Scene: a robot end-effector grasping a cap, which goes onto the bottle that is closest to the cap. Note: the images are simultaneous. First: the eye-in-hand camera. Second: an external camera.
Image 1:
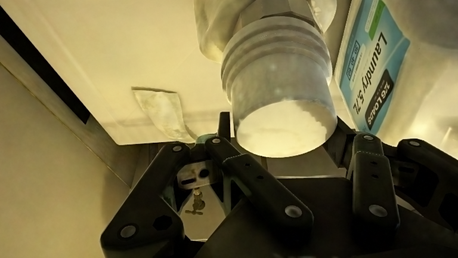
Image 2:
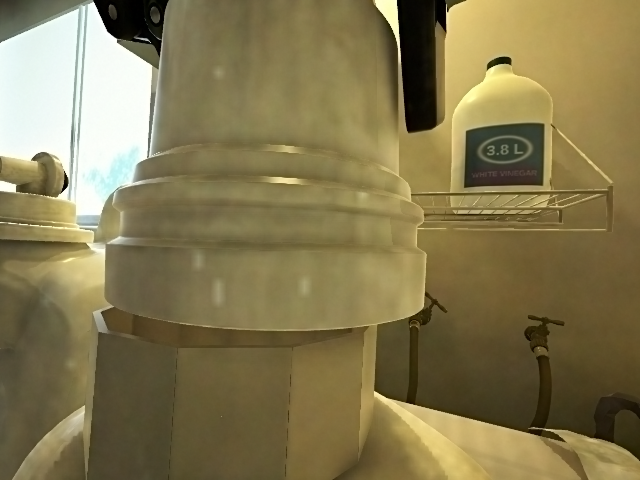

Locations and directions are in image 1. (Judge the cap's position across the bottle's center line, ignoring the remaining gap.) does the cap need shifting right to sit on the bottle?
yes
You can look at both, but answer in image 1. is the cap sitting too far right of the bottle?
no
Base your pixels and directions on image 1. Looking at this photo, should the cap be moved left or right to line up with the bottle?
It should be moved right.
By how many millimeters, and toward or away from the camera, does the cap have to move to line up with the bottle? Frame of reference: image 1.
3.1 mm toward the camera.
